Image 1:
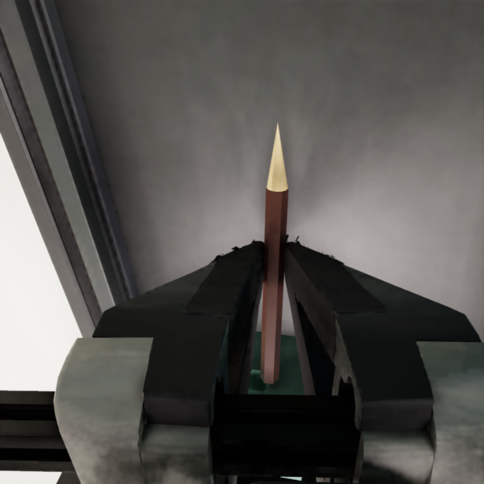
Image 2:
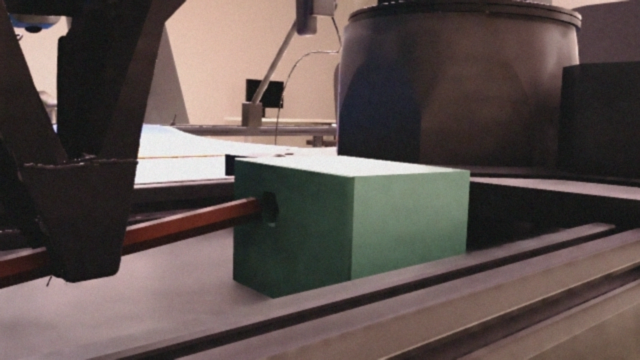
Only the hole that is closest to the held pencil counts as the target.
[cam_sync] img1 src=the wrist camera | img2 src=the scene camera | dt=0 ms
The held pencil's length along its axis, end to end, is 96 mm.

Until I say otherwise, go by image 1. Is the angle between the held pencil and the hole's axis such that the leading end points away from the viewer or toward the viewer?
Toward
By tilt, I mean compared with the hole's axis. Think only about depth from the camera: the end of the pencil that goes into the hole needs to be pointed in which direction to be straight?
Away from the camera
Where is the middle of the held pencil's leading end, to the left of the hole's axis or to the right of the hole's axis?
Right
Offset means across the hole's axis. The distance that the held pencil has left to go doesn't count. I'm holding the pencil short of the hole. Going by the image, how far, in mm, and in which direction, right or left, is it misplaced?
4.3 mm, right
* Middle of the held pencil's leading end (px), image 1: (269, 378)
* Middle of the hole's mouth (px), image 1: (257, 380)
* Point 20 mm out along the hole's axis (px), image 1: (259, 343)
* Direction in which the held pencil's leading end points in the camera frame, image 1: [-0.01, 0.89, 0.45]
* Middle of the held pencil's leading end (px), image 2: (256, 208)
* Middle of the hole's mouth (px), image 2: (269, 208)
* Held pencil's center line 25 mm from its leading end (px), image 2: (175, 228)
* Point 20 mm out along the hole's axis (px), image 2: (204, 213)
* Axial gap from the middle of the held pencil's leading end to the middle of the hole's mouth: 0.14 cm
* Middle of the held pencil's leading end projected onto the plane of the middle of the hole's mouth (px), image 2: (261, 207)
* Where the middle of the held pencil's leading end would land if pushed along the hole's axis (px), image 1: (269, 381)
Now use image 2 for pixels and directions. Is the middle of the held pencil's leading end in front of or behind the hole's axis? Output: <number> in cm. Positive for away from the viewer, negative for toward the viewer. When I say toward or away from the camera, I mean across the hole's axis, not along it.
0.43
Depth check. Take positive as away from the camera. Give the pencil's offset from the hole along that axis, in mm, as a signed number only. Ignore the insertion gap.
+4.3
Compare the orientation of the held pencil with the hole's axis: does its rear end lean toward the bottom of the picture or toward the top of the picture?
Down
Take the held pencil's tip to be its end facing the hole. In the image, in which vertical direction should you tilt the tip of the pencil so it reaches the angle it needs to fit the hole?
Down
